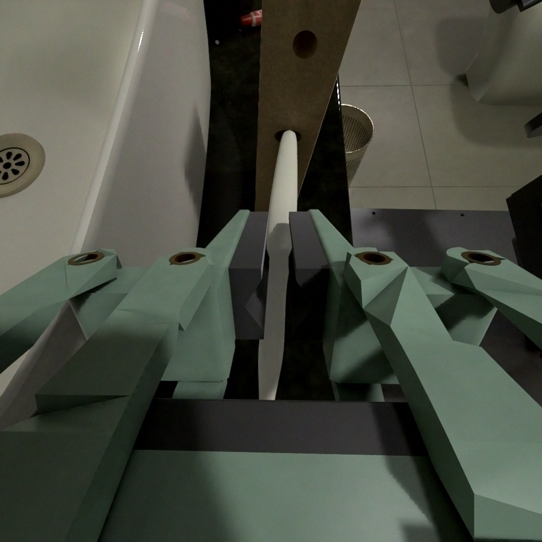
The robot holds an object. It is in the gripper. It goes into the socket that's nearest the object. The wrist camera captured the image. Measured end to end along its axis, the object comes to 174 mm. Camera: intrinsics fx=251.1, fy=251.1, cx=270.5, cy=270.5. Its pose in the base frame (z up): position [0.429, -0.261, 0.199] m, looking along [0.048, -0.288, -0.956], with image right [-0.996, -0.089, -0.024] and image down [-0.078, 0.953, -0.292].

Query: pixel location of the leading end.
[289, 130]
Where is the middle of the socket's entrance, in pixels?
[288, 136]
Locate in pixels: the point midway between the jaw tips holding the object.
[278, 238]
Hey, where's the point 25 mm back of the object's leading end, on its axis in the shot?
[285, 177]
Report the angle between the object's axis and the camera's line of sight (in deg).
49
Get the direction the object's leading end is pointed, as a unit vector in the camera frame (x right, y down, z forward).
[0.09, -0.98, 0.20]
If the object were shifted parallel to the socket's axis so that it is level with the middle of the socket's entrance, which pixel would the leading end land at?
[289, 127]
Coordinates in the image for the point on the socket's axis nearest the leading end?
[287, 140]
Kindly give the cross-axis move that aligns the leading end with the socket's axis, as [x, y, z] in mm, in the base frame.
[0.6, 0.0, -5.7]
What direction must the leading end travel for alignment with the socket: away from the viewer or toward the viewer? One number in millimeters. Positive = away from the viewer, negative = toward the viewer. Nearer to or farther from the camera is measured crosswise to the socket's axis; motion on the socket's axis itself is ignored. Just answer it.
+5.7
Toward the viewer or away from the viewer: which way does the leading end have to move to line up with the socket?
away
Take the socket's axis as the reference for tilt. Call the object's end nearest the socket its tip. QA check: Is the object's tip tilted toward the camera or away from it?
The tip is tilted 5° toward the camera.
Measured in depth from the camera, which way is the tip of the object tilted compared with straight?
Toward the camera
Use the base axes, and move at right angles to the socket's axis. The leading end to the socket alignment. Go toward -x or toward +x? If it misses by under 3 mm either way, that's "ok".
ok
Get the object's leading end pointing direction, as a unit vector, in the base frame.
[0.00, -1.00, 0.09]
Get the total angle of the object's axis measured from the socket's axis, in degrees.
5
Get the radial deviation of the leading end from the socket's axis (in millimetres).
5.7
